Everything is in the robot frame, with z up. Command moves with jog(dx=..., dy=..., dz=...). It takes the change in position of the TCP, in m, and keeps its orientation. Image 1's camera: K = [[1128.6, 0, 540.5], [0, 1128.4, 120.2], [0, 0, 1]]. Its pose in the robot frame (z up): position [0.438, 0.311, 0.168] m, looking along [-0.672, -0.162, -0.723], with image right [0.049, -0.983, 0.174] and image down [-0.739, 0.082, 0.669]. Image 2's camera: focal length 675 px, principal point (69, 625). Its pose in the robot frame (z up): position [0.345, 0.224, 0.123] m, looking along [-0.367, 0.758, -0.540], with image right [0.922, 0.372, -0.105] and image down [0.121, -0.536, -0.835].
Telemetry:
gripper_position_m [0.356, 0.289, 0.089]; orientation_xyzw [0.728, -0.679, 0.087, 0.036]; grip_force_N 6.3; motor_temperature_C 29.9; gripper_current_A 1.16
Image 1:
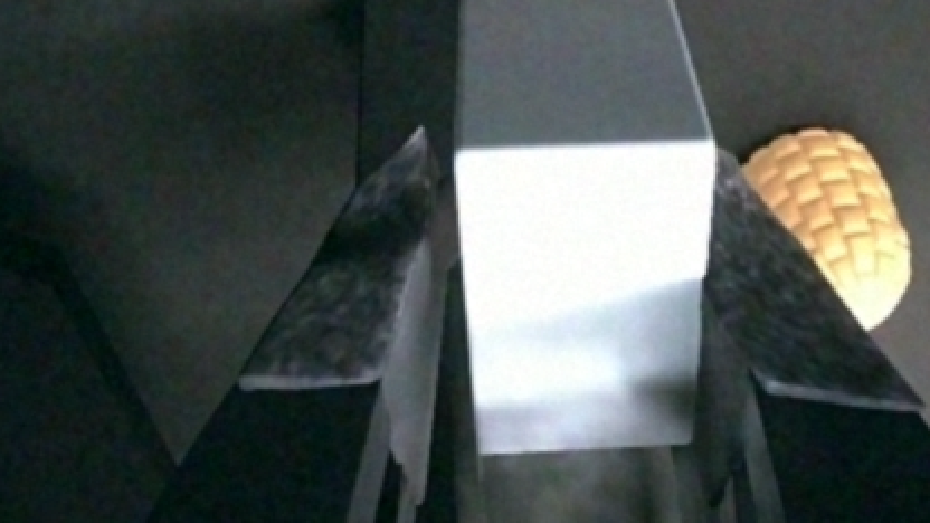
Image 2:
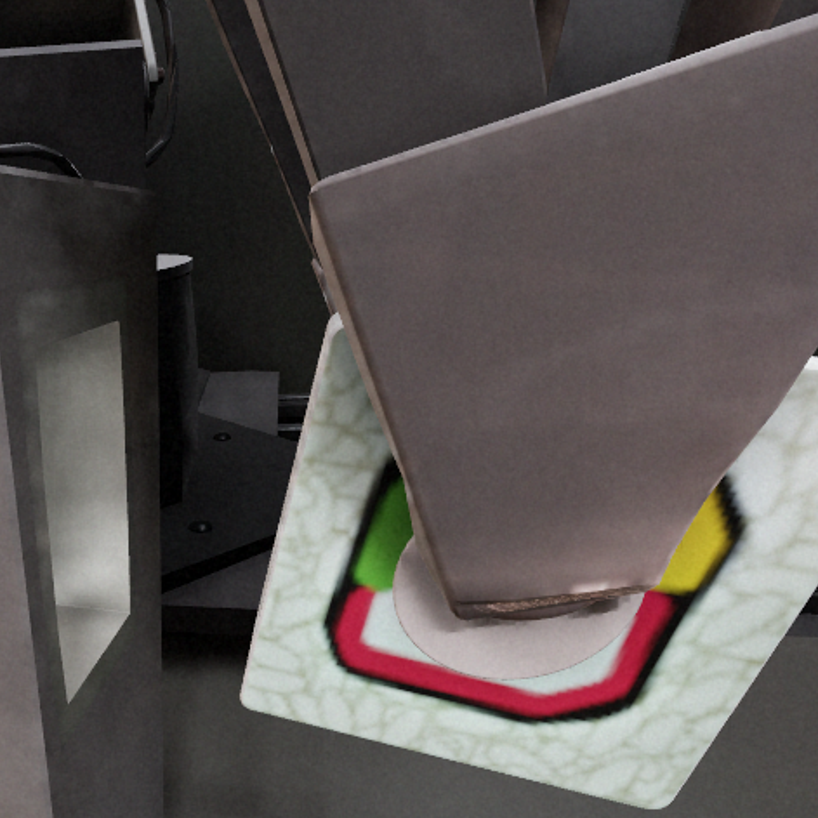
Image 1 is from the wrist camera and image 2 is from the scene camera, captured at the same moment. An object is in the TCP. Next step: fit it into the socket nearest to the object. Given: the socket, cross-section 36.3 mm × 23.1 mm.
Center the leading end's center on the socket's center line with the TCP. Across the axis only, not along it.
jog(dx=0.000, dy=-0.001, dz=-0.001)
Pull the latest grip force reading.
6.3 N
